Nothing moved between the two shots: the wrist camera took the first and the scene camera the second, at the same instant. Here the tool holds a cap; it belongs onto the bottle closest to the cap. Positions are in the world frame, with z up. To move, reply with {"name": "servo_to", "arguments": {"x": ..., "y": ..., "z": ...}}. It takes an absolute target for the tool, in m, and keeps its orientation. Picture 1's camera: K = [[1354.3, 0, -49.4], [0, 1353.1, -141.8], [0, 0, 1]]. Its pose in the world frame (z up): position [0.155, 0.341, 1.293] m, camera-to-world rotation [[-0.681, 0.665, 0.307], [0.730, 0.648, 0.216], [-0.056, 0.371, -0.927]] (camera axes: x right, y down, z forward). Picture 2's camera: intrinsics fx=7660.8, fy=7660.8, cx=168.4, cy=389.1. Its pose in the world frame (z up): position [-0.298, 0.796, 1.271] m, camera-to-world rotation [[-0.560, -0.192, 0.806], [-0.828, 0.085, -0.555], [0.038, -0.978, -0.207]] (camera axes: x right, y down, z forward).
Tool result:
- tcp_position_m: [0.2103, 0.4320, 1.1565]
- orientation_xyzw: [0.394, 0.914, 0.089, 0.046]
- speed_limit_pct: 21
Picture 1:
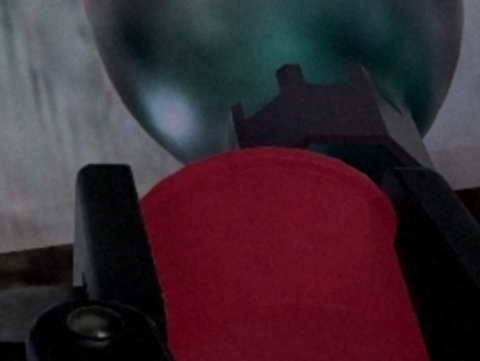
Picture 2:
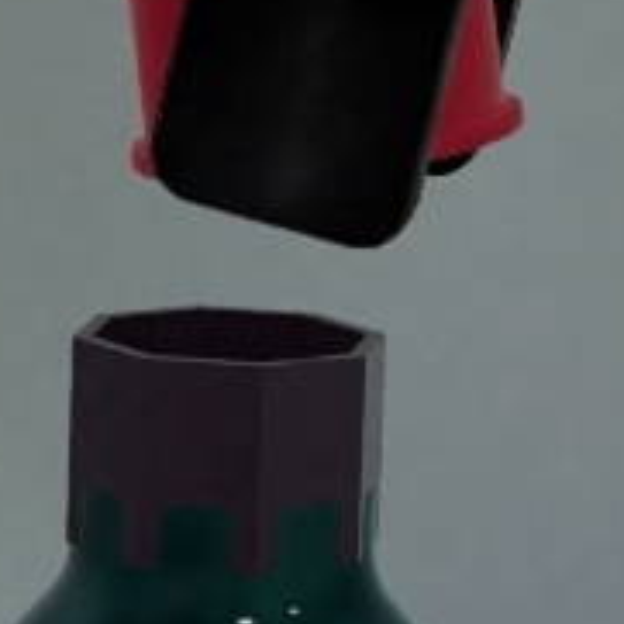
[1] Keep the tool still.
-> {"name": "servo_to", "arguments": {"x": 0.2103, "y": 0.4320, "z": 1.1565}}
